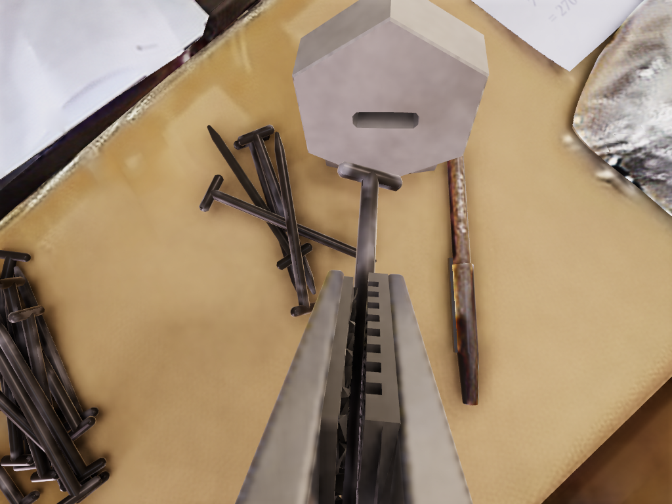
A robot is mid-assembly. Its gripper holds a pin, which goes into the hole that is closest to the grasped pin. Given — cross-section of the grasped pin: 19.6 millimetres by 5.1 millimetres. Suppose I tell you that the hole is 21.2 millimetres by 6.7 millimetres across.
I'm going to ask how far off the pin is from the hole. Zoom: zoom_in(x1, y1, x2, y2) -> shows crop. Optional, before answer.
zoom_in(250, 80, 600, 430)
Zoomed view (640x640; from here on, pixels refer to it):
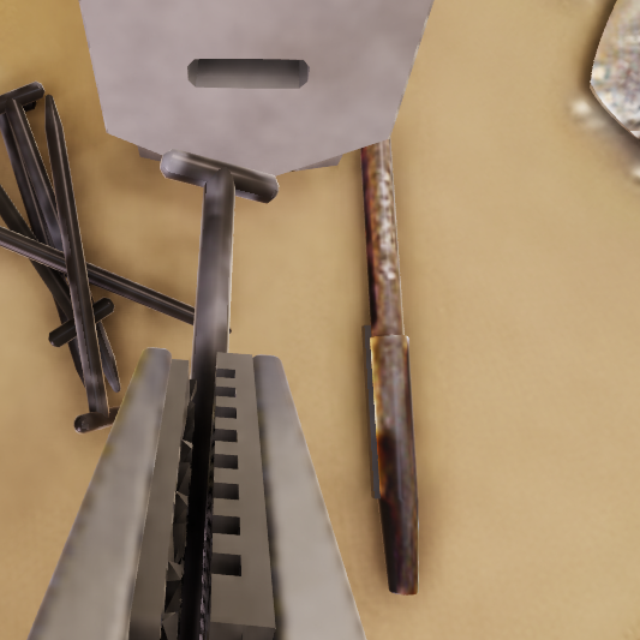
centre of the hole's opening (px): (247, 73)
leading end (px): (220, 165)
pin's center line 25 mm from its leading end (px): (213, 299)
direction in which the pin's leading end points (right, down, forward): [0.09, -0.88, 0.46]
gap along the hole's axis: 21 mm
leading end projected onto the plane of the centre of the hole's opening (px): (227, 73)
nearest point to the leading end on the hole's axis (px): (242, 166)
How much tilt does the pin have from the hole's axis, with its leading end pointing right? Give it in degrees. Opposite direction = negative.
-1
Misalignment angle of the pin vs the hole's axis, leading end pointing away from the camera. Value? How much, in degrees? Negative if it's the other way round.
0
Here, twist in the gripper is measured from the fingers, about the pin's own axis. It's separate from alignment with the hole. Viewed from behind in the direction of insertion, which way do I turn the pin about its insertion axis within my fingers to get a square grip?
Anticlockwise
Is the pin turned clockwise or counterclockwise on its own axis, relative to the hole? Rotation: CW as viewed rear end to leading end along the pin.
clockwise
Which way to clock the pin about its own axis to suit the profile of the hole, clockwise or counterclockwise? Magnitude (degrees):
21° counterclockwise
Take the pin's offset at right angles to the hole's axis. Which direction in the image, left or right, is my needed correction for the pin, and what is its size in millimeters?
Right, 4 mm
